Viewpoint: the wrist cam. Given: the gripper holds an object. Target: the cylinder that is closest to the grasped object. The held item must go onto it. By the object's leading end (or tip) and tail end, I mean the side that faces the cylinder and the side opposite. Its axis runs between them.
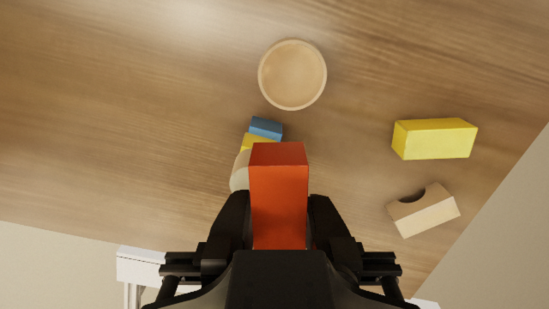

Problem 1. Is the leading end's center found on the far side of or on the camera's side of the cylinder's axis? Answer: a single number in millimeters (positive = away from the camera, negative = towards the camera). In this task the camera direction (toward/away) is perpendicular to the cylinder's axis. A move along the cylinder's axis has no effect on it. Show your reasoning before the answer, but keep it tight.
Leading end at (278, 187), cylinder at (250, 185)
Gap along the axis ≈ 16.5 mm
Pushed straight on, it lands at (278, 173)
Its miss has a component of 14.3 px towards the camera
Scale that way ≈ 1.24 px/mm
Offset = 14.3 / 1.24 = 11.5 mm
Answer: -11.5

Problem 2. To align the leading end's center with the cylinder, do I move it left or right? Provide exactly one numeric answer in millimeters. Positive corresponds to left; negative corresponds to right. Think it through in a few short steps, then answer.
Leading end at (278, 187), cylinder at (250, 185)
Gap along the axis ≈ 16.5 mm
Pushed straight on, it lands at (278, 173)
Its miss has a component of 27.4 px right
Scale that way ≈ 1.45 px/mm
Offset = 27.4 / 1.45 = 18.9 mm
Answer: 18.9

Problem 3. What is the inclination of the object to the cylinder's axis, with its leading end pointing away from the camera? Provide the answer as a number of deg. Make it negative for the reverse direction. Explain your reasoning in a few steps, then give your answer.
If it were straight, the object would be seen about 34° from end-on
It's seen about 32° from end-on
Its tail end leans 34 - 32 = 2° towards the camera, so its leading end points away from the camera
Answer: 2

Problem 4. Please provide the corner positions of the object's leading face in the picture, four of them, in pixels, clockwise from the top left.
(252, 142), (304, 141), (301, 225), (257, 225)

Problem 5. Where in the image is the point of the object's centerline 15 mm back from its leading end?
(279, 201)

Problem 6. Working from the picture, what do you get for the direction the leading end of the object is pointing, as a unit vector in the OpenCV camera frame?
[0.00, -0.42, 0.91]

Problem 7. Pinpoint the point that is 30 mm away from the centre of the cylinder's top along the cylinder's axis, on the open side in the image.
(245, 213)
